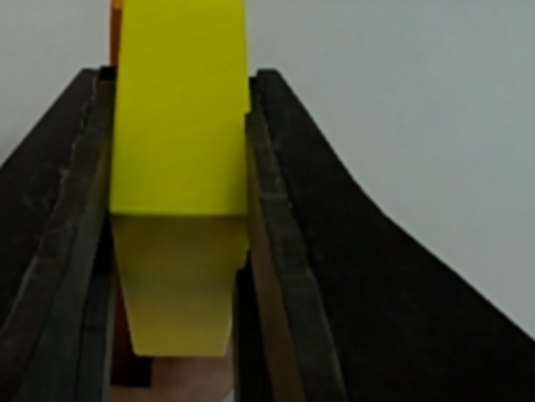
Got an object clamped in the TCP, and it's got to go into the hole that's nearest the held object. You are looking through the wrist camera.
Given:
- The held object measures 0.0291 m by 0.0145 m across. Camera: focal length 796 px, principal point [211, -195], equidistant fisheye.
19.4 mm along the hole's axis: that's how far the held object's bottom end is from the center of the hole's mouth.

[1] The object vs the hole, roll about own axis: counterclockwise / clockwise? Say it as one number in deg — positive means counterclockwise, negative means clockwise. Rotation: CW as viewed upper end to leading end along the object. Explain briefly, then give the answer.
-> Across its leading end, its midline runs from [136, 276] to [223, 277]
Matched to the hole, that would run from [136, 274] to [223, 278]
So it's rolled about 2° counterclockwise
Answer: +2
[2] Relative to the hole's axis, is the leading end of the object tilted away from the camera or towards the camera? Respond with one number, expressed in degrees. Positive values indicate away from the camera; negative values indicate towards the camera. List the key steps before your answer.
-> If it were straight, the object would be seen about 19° from end-on
It's seen about 20° from end-on
Its upper end leans 20 - 19 = 1° away from the camera, so its leading end points towards the camera
Answer: -1
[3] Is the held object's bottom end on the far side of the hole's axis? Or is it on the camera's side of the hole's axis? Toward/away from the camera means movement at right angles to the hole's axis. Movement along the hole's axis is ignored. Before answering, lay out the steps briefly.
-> Leading end at [179, 277], hole at [115, 311]
Gap along the axis ≈ 19.4 mm
Pushed straight in, it lands at [172, 308]
Its miss has a component of 9.8 px away from the camera
Scale that way ≈ 4.79 px/mm
Offset = 9.8 / 4.79 = 2.0 mm
Answer: far side
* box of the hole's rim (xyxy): [66, 237, 160, 388]
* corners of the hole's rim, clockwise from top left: [81, 237], [160, 244], [152, 388], [66, 380]
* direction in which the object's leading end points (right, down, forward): [-0.04, 0.81, 0.59]
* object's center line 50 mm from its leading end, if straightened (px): [209, 141]
